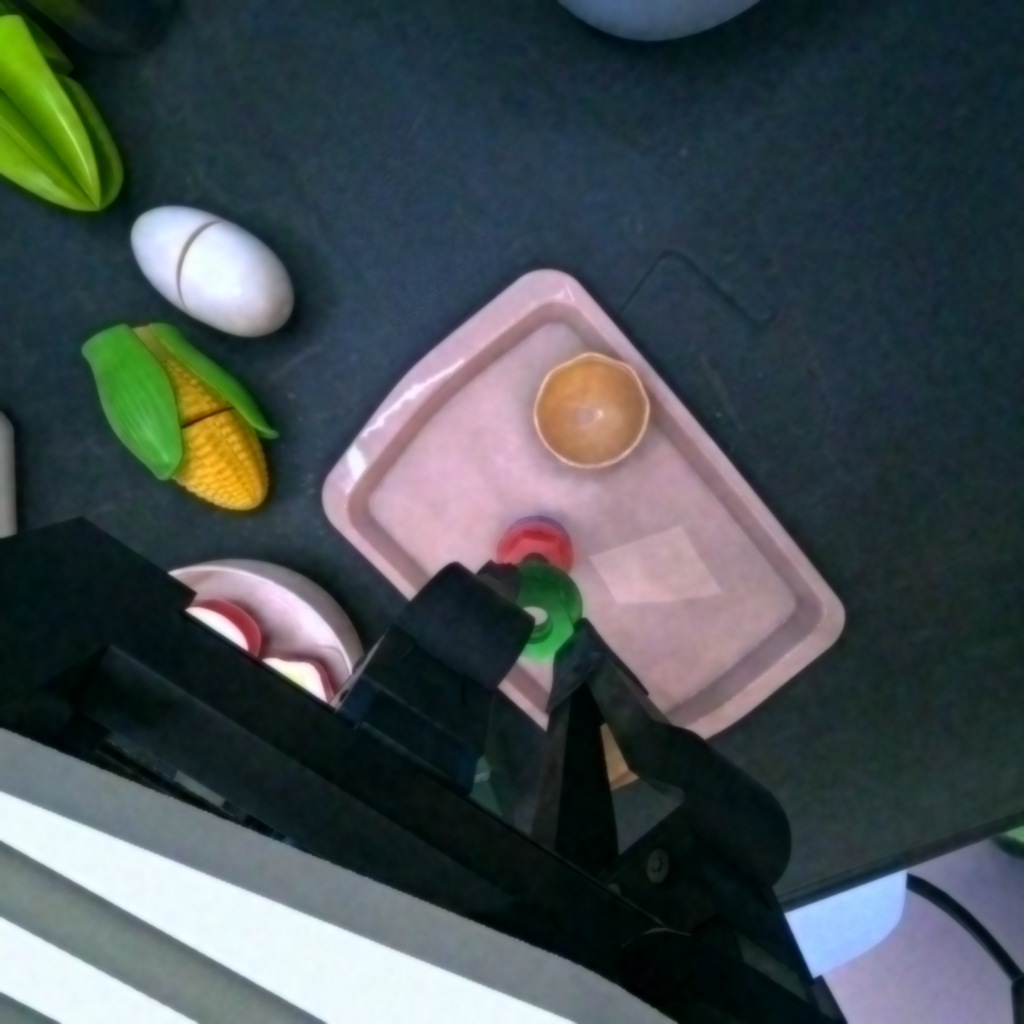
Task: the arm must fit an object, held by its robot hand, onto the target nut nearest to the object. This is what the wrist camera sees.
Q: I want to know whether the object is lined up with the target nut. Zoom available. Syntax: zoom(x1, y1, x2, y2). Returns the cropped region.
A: zoom(450, 490, 610, 650)
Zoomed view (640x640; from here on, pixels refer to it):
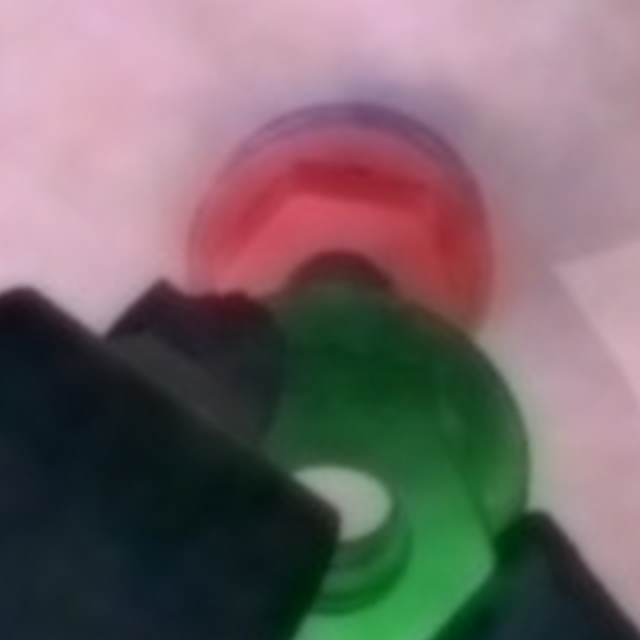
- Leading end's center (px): [329, 465]
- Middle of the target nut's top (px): [340, 309]
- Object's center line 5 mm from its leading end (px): [329, 493]
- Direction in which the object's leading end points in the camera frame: [0.05, -0.26, 0.97]
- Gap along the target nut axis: 32.3 mm
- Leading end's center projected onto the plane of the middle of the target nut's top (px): [330, 326]
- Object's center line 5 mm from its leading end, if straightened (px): [329, 492]
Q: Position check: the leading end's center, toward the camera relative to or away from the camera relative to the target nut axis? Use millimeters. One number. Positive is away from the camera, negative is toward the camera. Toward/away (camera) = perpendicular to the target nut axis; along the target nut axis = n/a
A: +1.9
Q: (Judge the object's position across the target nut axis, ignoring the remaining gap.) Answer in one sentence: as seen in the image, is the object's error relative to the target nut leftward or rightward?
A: Its error is leftward.
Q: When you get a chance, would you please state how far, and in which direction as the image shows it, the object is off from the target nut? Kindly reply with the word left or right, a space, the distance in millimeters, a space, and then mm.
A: left 1.1 mm
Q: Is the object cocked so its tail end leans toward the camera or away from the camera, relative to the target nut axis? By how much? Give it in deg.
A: Away, 1 degree
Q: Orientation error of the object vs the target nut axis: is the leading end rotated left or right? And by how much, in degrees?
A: 0 degrees
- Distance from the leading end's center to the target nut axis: 2.1 mm
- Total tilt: 1 degree
